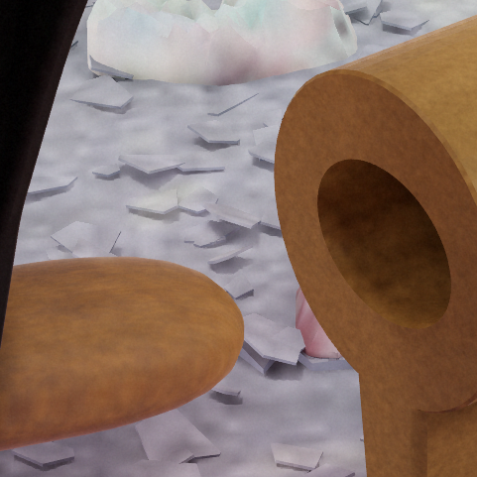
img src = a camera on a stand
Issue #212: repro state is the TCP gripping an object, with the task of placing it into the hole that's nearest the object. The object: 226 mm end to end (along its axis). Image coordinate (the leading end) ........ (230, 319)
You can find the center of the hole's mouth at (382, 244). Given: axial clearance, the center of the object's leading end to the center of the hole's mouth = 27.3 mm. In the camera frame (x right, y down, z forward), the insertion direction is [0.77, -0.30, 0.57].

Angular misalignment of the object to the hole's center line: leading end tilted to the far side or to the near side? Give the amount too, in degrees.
6.7° to the far side
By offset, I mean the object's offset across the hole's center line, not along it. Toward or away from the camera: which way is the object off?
Away from the camera
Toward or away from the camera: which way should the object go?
Toward the camera
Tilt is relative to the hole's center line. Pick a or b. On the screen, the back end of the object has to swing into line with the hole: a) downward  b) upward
a
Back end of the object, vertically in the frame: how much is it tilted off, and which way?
10.5°, up
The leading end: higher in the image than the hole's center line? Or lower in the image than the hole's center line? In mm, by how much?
1.5 mm lower
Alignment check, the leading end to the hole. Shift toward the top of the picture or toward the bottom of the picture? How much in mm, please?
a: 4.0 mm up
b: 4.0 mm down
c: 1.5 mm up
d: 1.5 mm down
c
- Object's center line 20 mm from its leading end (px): (117, 338)
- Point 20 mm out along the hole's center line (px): (276, 288)
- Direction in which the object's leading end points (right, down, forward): [0.76, -0.10, 0.64]
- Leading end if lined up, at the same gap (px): (236, 305)
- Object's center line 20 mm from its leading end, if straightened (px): (117, 366)
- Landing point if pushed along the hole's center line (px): (376, 257)
